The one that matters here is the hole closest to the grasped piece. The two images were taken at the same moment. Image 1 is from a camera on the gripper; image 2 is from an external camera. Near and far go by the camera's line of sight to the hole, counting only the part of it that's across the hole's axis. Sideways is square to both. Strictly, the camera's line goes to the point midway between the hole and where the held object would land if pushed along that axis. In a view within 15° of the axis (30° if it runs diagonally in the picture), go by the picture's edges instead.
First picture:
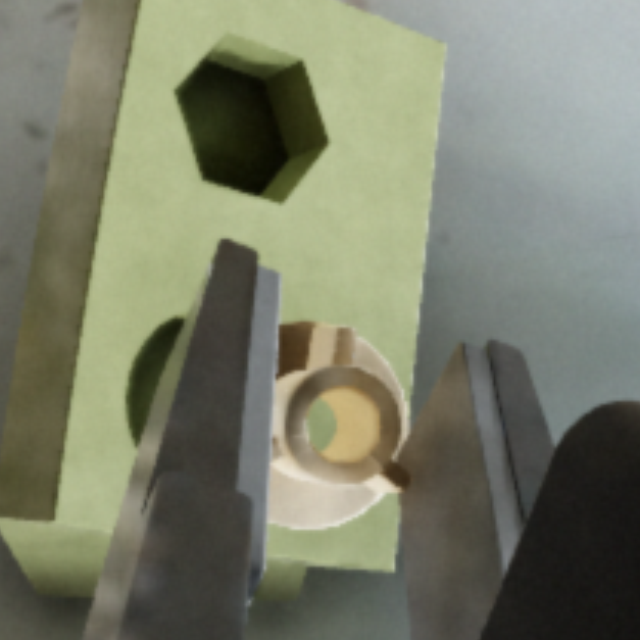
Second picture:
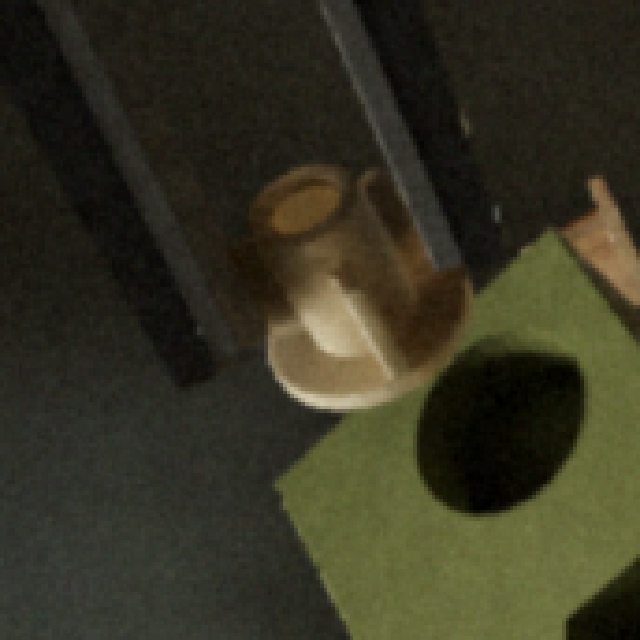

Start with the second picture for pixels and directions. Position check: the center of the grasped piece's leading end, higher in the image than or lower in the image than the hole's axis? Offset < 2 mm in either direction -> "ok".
ok

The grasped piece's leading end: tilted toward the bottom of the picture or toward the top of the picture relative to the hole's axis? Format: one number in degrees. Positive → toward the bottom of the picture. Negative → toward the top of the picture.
+19

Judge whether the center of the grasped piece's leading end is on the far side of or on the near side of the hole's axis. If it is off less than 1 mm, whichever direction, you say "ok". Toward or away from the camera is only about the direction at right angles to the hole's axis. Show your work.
The second picture: leading end at (374, 330), hole at (498, 420)
The first picture: leading end at (303, 425), hole at (214, 404)
Let g be the gap along the axis, d the offset away from the second picture's camera, and s the offset downward in the second picture
s ≈ -0.1 mm
In the second picture it looks 16.9 mm out along the axis: 0.67 g + 0.75 d = 16.9
In the first picture it looks 3.6 mm across the axis (down is positive): 1.0 d = 3.6
Solving: g = 21.2 mm, d = 3.6 mm
Answer: Far side
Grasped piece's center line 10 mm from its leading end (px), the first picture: (324, 425)
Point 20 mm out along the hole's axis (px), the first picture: (294, 395)
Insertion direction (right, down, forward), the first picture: [-0.63, 0.21, 0.75]
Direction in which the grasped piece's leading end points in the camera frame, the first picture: [-0.34, 0.19, 0.92]
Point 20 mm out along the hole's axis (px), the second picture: (400, 349)
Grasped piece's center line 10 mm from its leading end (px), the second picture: (337, 265)
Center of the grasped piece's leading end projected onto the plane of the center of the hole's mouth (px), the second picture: (480, 407)
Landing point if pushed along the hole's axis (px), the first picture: (217, 432)
